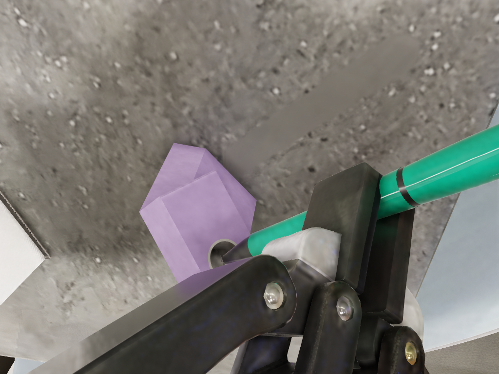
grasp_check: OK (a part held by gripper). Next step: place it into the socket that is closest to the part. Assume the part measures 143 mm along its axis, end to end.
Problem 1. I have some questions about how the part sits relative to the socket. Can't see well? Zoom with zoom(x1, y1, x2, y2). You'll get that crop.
zoom(160, 200, 270, 310)
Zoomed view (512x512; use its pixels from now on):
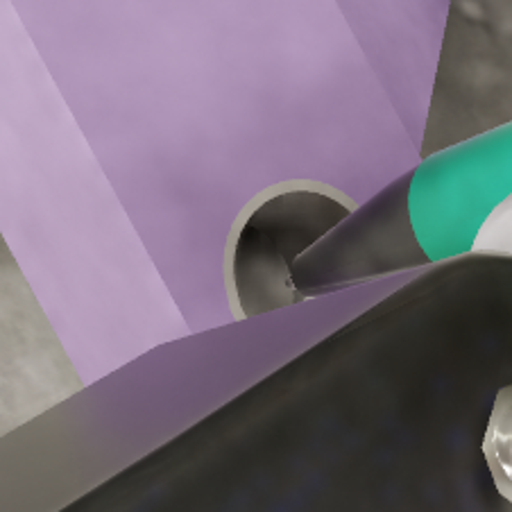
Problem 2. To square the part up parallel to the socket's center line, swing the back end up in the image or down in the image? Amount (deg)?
Down, 4°
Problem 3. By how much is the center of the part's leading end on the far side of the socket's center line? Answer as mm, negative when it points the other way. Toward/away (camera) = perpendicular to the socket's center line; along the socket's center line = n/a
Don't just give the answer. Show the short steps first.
Leading end at (289, 282), socket at (305, 272)
Gap along the axis ≈ 1.7 mm
Pushed straight in, it lands at (281, 285)
Its miss has a component of 26.8 px towards the camera
Scale that way ≈ 9.79 px/mm
Offset = 26.8 / 9.79 = 2.7 mm
=> -2.7
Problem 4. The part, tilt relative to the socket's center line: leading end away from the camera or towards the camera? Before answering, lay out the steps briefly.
Leading end at (289, 282)
20 mm back along its center line: (428, 227)
If it were straight, that would be at (400, 252)
The difference has a component of 36.0 px away from the camera
At about 10.42 px/mm, that's 36.0 / 10.42 = 3.5 mm
Its back end leans asin(3.5 / 20) = 10° that way, so its leading end points towards the camera
=> Towards
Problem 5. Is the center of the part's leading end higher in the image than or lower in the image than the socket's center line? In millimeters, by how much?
Lower, 0.5 mm
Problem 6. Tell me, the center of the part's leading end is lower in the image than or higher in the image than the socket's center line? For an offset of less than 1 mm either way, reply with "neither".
neither
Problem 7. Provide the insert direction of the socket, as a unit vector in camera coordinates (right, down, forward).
[-0.50, 0.27, 0.82]
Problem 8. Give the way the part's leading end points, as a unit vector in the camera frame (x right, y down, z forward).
[-0.62, 0.35, 0.70]
